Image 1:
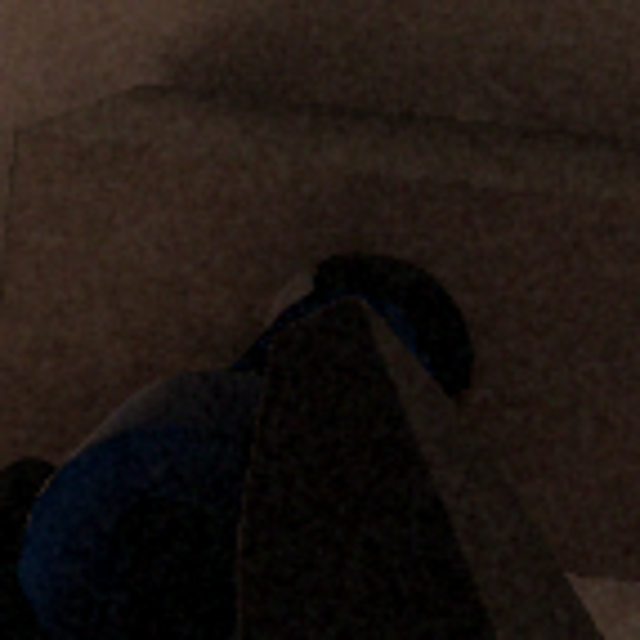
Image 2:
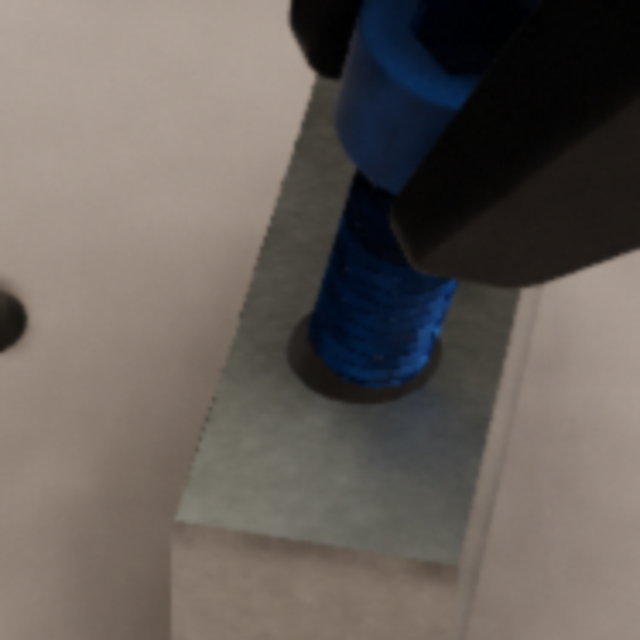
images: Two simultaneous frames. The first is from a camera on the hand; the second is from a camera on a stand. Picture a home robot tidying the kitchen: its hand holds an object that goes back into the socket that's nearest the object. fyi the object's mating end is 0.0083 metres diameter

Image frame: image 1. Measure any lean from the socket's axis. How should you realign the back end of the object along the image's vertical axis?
Tilt it up

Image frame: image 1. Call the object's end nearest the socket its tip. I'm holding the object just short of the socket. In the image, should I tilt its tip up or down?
Down

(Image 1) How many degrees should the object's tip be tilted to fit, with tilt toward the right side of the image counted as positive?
-7°

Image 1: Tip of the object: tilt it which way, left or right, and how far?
7° to the left
